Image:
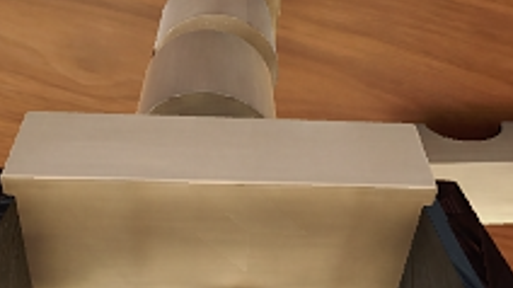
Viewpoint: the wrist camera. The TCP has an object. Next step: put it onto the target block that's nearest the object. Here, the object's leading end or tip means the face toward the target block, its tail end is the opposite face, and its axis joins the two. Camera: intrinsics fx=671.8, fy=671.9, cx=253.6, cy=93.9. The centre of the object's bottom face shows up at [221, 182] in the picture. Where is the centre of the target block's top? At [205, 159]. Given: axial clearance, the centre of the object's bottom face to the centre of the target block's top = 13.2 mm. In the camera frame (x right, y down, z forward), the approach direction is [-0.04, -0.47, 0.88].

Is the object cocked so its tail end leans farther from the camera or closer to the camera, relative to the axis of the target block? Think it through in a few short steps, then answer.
If it were straight, the object would be seen about 36° from end-on
It's seen about 44° from end-on
Its tail end leans 44 - 36 = 8° farther from the camera, so its leading end points closer to the camera
Answer: farther
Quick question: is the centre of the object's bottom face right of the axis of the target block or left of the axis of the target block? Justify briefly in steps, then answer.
Leading end at [221, 182], target block at [205, 159]
Gap along the axis ≈ 13.2 mm
Pushed straight on, it lands at [221, 140]
Its miss has a component of 15.1 px right
Scale that way ≈ 5.4 px/mm
Offset = 15.1 / 5.4 = 2.8 mm
Answer: right
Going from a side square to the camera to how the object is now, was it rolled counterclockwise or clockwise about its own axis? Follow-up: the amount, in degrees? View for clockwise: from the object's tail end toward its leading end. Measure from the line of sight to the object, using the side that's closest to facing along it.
clockwise, 2°
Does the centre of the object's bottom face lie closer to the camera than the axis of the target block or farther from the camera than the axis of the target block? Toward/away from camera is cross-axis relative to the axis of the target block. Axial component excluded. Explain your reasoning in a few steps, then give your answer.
Leading end at [221, 182], target block at [205, 159]
Gap along the axis ≈ 13.2 mm
Pushed straight on, it lands at [221, 140]
Its miss has a component of 20.0 px closer to the camera
Scale that way ≈ 4.55 px/mm
Offset = 20.0 / 4.55 = 4.4 mm
Answer: closer
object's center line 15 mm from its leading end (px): [220, 252]
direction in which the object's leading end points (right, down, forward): [-0.03, -0.60, 0.80]
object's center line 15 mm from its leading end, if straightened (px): [220, 241]
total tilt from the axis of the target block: 8°
